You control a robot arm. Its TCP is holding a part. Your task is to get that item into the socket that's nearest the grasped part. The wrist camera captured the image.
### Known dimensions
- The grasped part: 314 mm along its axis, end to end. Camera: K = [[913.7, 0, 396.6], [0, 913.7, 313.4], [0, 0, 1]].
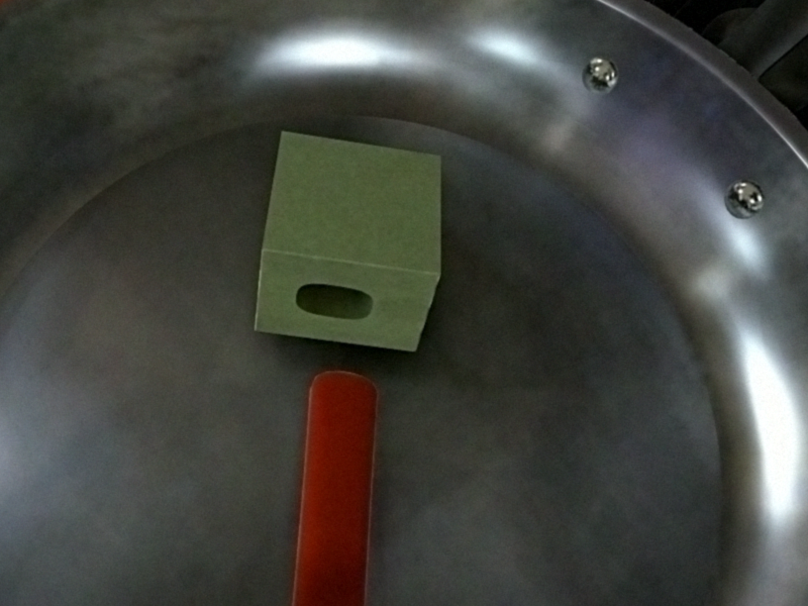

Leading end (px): (345, 377)
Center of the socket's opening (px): (334, 301)
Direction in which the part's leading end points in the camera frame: [0.01, -0.66, 0.76]
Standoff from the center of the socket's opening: 28 mm
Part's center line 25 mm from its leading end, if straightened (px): (338, 466)
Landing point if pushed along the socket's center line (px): (352, 290)
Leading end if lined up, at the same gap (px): (326, 388)
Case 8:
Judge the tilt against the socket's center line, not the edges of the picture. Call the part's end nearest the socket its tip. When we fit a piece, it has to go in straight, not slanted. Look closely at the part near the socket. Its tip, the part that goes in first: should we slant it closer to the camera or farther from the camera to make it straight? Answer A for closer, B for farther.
A
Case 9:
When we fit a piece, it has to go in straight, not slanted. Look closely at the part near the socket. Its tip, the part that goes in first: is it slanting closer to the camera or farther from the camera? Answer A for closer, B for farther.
B
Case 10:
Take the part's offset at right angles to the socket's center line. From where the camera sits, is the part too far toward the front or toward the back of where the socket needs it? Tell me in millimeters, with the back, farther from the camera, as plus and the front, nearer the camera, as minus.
-5 mm
